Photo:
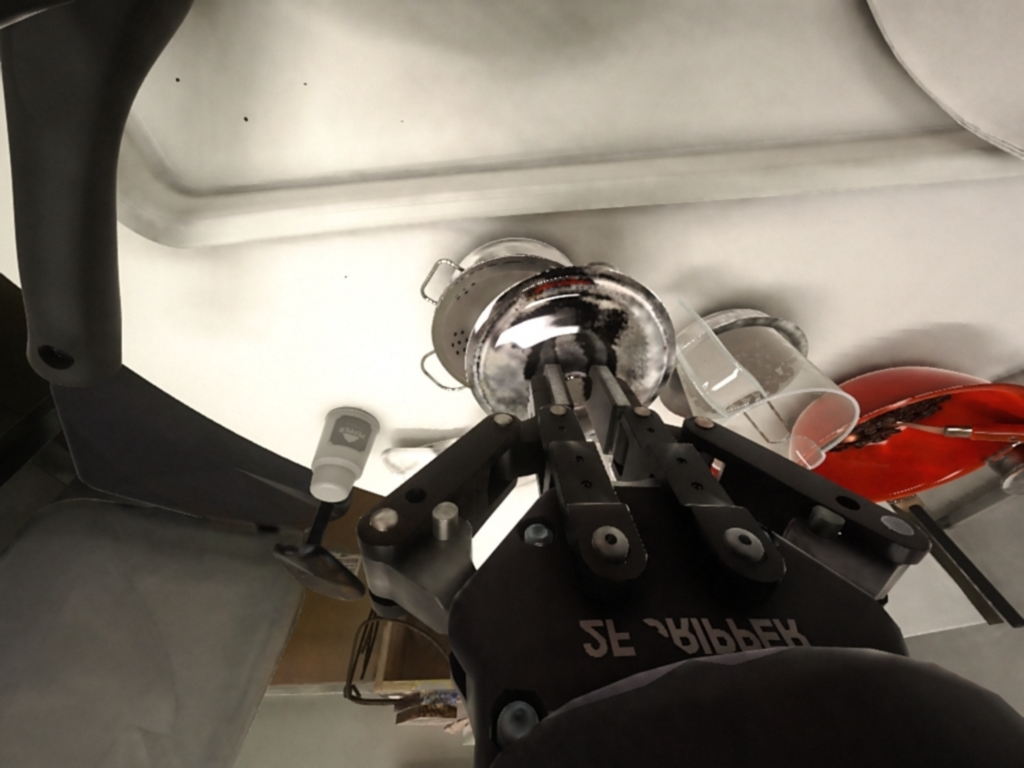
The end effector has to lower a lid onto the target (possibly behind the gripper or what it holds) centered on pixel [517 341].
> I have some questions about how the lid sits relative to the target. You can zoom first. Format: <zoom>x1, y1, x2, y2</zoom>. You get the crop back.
<zoom>280, 0, 810, 530</zoom>
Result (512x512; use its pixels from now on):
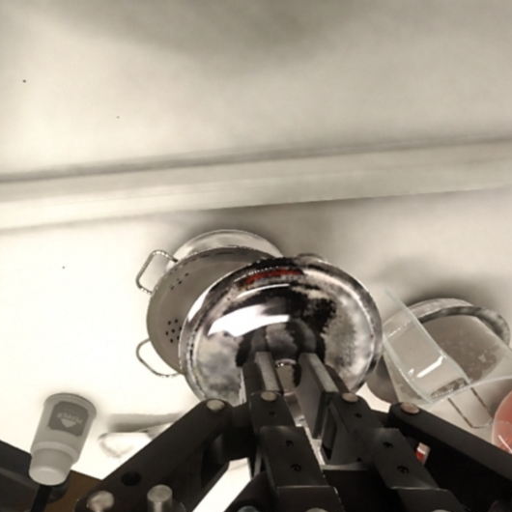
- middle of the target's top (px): (229, 329)
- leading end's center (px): (279, 354)
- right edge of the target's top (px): (312, 318)
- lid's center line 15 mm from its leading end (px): (283, 373)
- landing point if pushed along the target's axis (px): (268, 302)
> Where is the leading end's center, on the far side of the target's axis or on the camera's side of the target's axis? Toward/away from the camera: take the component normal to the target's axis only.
camera's side
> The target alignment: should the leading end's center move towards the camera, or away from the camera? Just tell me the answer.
away
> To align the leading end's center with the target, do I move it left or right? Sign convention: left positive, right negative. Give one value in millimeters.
+25.2
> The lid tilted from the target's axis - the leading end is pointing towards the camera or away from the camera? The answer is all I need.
away
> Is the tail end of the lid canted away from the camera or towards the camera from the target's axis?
towards
